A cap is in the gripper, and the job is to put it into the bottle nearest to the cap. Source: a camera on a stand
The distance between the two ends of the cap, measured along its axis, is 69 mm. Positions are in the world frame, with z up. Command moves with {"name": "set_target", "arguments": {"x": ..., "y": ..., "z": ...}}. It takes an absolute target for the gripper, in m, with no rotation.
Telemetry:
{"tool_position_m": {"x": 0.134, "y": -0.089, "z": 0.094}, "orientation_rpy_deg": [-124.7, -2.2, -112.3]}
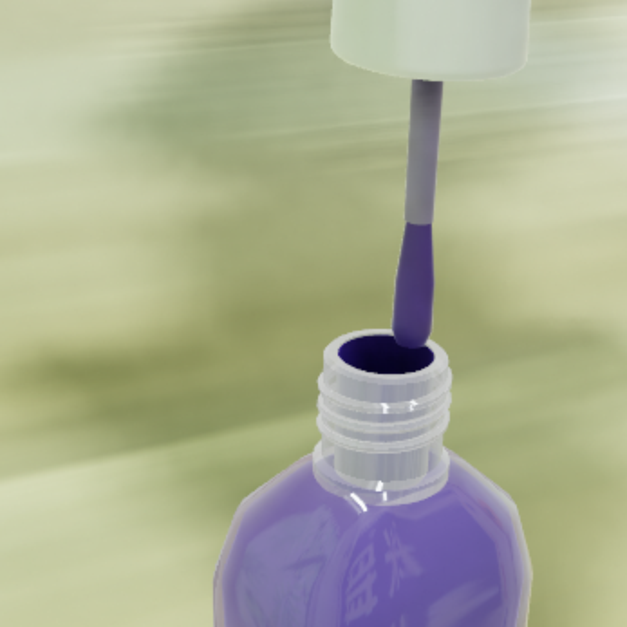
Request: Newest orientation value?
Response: [-124.7, -2.2, -112.3]
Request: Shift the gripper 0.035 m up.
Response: {"name": "set_target", "arguments": {"x": 0.134, "y": -0.089, "z": 0.129}}
